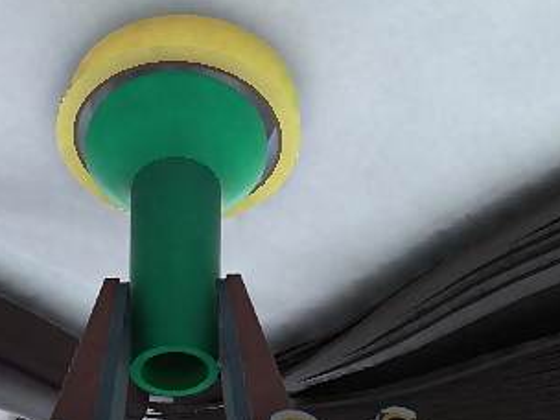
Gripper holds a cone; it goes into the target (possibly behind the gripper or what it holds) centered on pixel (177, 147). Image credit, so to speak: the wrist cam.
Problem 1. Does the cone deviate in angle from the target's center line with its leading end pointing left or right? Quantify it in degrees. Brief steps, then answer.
Leading end at (176, 151)
50 mm back along its center line: (174, 246)
If it were straight, that would be at (169, 255)
The difference has a component of 3.9 px right
At about 3.16 px/mm, that's 3.9 / 3.16 = 1.2 mm
Its back end leans asin(1.2 / 50) = 1° that way, so its leading end points left
=> Left, 1°
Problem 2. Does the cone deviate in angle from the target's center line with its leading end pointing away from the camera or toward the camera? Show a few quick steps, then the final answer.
If it were straight, the cone would be seen about 42° from end-on
It's seen about 37° from end-on
Its back end leans 42 - 37 = 5° toward the camera, so its leading end points away from the camera
=> Away
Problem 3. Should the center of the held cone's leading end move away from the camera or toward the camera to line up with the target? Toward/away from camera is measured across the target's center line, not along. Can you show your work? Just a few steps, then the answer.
Leading end at (176, 151), target at (177, 147)
Gap along the axis ≈ 7.7 mm
Pushed straight in, it lands at (177, 138)
Its miss has a component of 8.6 px toward the camera
Scale that way ≈ 1.92 px/mm
Offset = 8.6 / 1.92 = 4.5 mm
=> Away
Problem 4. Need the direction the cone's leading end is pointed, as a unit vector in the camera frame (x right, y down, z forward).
[-0.02, -0.62, 0.79]
